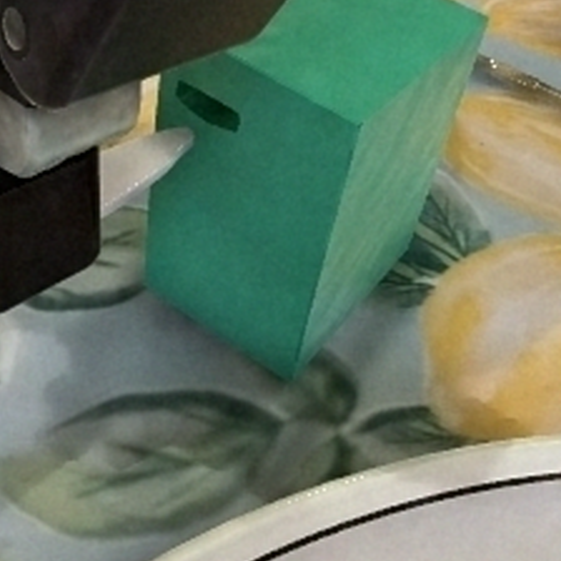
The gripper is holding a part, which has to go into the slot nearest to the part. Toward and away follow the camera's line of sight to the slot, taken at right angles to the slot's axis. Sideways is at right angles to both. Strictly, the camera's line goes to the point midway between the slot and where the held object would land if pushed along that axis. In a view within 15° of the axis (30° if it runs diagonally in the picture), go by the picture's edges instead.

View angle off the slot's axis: 48°
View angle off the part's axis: 56°
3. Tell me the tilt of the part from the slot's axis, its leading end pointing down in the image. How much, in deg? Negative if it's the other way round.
+4
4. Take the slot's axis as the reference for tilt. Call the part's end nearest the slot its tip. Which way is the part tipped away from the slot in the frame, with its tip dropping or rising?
dropping
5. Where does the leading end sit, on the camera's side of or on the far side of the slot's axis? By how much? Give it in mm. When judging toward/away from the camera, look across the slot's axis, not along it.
Far side, 5.9 mm
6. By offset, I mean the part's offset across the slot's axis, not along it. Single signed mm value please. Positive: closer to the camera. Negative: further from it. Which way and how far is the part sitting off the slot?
-5.9
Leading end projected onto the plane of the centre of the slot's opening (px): (195, 130)
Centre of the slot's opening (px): (206, 108)
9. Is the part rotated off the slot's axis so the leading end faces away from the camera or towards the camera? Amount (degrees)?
Towards, 5°
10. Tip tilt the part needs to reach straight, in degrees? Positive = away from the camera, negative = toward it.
+5°
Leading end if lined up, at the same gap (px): (200, 112)
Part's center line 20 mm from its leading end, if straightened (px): (112, 186)
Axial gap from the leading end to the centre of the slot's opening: 1.7 mm
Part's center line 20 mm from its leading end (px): (103, 183)
